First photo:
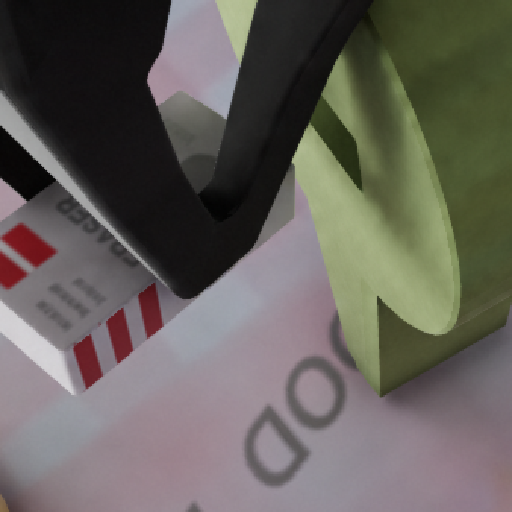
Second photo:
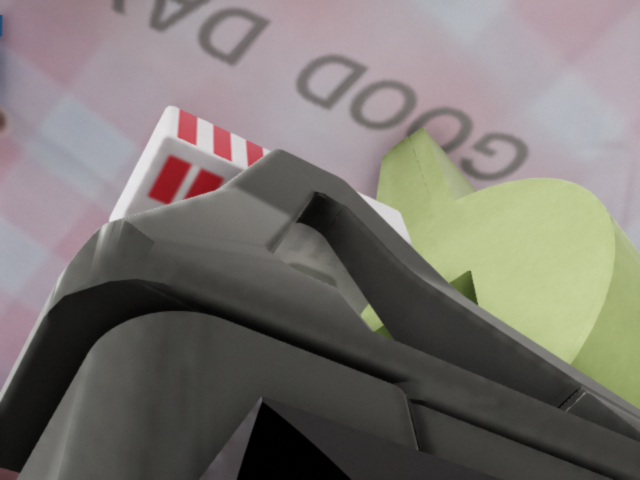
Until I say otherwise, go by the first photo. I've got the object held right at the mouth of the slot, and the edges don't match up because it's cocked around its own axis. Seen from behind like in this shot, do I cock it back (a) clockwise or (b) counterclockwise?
a

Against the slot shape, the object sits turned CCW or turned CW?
CCW

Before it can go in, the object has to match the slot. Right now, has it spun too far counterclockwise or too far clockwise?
counterclockwise

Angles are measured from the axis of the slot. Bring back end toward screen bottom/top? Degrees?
Toward screen top, 6°

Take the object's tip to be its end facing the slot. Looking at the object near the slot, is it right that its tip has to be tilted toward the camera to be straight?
Yes
